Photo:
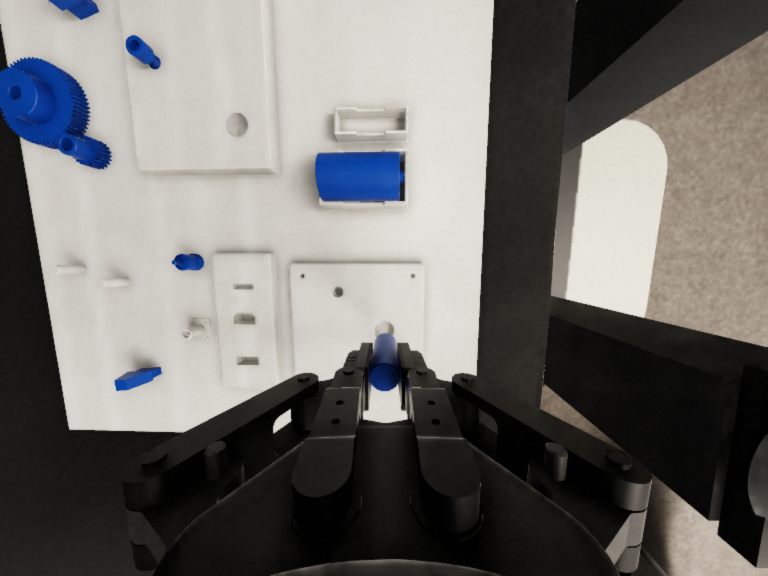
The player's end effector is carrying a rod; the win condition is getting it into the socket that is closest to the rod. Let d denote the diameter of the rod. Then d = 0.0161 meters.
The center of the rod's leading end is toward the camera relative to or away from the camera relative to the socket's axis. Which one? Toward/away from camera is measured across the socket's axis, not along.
away

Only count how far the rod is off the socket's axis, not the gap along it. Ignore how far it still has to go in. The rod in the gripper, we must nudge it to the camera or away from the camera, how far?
To the camera, 1.5 mm.

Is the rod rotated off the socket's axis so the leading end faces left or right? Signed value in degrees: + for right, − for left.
-1

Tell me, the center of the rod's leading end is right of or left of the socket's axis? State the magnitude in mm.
2.4 mm right

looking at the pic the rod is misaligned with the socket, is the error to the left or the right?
to the right

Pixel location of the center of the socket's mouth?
(383, 330)

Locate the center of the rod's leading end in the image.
(385, 343)

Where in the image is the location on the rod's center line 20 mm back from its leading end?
(385, 354)

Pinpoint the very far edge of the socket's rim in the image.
(382, 340)

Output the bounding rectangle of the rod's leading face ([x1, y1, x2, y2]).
[374, 332, 396, 354]

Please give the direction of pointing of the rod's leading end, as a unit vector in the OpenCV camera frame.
[0.01, -0.14, 0.99]

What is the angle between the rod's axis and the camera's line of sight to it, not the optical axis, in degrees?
21

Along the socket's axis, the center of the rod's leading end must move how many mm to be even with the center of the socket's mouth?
Unclear from this far: probably 9 to 31 mm. A closer look would help.

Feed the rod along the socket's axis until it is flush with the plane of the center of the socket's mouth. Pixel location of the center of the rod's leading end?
(386, 332)

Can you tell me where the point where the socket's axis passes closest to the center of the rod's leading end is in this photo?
(382, 341)

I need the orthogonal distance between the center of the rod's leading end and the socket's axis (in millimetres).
2.8
